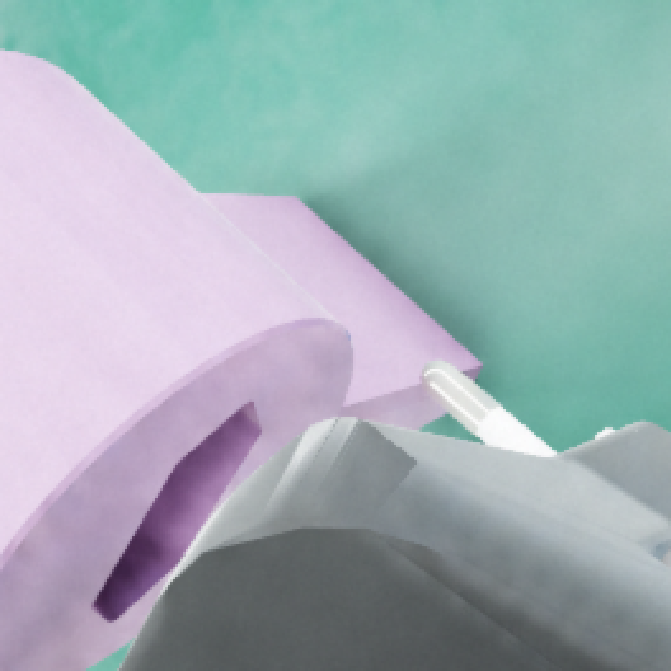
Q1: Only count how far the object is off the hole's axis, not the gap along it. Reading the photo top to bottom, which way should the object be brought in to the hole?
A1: Toward the bottom

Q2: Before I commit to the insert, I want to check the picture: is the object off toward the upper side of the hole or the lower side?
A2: It's off toward the upper side in the picture.

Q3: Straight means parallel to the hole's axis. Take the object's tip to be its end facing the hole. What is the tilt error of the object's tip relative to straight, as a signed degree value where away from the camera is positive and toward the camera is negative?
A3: +7°
